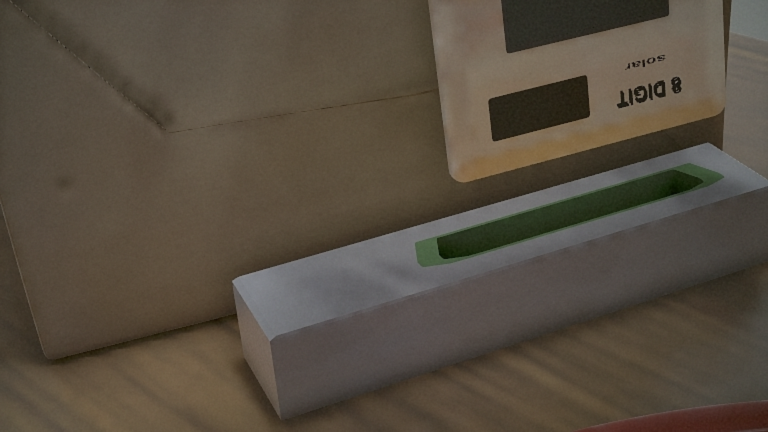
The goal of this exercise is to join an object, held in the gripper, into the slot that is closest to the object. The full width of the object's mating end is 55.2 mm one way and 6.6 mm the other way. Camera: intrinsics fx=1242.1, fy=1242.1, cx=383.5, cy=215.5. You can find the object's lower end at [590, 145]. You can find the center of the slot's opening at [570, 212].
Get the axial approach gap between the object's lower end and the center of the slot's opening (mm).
19 mm

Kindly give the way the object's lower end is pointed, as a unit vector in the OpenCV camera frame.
[0.13, 0.92, 0.36]

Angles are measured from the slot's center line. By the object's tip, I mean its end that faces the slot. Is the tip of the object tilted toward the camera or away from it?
toward

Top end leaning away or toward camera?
away

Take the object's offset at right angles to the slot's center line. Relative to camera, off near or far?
Near

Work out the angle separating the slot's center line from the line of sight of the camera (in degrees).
60 degrees

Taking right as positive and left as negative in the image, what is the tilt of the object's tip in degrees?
5°

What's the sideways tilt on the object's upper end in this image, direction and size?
Left, 5°

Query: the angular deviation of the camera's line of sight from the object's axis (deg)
71 degrees

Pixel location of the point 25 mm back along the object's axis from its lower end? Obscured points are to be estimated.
[579, 7]

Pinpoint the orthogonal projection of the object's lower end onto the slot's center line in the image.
[570, 121]

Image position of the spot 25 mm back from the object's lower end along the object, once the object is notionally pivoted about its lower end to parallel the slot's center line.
[591, 12]

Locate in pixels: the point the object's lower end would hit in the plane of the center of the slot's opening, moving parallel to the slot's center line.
[589, 239]

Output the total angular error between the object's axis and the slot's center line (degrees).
9 degrees
